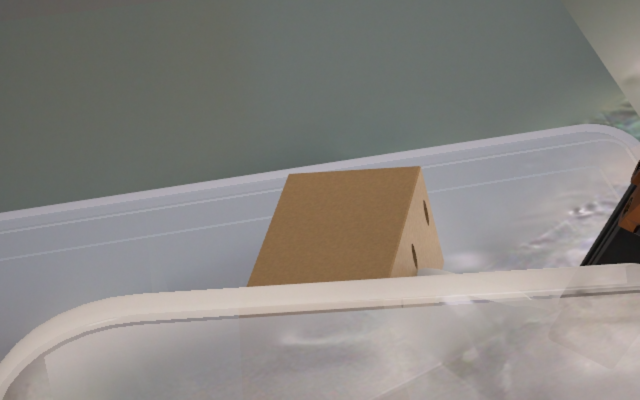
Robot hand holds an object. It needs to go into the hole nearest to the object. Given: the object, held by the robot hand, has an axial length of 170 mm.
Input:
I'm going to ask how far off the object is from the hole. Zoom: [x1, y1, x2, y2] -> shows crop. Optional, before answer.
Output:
[360, 200, 470, 310]
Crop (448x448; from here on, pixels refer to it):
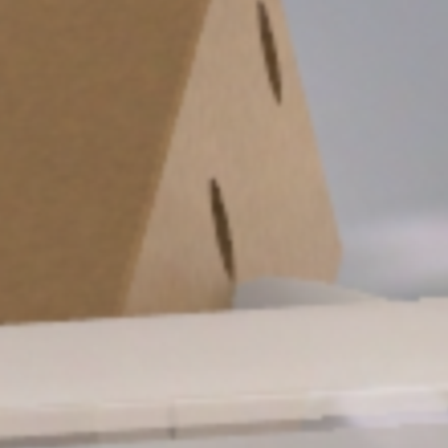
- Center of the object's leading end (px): (234, 298)
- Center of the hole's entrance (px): (222, 230)
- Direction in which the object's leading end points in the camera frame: [-0.95, -0.24, 0.21]
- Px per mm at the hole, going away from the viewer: 3.5
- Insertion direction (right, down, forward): [-0.95, 0.05, 0.31]
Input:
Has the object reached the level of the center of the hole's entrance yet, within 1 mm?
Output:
Yes
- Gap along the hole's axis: 0.4 mm
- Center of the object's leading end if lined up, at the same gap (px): (227, 230)
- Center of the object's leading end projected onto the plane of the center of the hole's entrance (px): (229, 298)
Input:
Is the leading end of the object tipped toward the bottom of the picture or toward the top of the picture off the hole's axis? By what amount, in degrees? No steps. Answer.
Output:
Up, 16 degrees
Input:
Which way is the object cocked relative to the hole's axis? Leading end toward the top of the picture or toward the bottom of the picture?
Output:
Up
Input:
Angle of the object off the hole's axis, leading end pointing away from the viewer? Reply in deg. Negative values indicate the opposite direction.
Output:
-6
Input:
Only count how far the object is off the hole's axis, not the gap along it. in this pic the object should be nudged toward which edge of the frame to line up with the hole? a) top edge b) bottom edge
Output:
a
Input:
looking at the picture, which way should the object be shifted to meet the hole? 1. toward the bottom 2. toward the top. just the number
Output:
2
